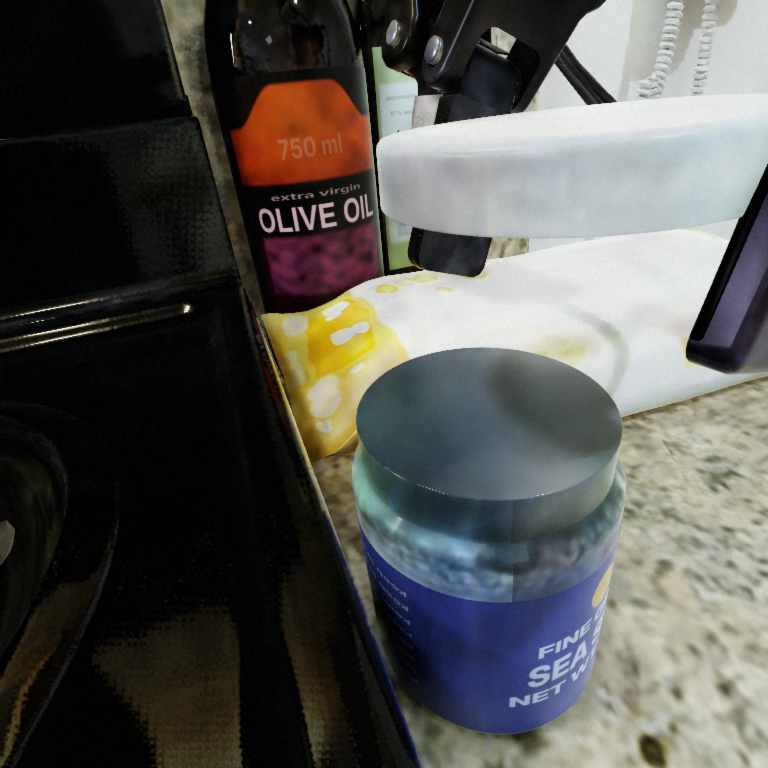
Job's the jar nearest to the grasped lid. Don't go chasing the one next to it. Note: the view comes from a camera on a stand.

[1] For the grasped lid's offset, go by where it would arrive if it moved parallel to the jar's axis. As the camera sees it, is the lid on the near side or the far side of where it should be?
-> the far side
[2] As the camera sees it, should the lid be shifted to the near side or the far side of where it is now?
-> the near side
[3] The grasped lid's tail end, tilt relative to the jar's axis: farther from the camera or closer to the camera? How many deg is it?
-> Closer, 1°
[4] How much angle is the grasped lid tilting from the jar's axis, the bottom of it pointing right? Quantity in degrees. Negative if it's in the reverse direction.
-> 1
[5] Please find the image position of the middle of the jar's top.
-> (482,403)
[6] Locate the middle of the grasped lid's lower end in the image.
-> (561,188)
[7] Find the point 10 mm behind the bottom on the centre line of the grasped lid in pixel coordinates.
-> (567,125)
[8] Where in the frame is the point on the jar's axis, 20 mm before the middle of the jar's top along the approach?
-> (483,323)
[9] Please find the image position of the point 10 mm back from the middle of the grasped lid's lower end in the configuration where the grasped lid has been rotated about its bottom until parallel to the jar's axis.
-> (567,125)
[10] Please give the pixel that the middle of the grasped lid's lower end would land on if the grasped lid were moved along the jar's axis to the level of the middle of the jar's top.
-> (542,395)
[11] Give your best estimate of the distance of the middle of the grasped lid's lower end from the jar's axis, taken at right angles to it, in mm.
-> 14.1 mm
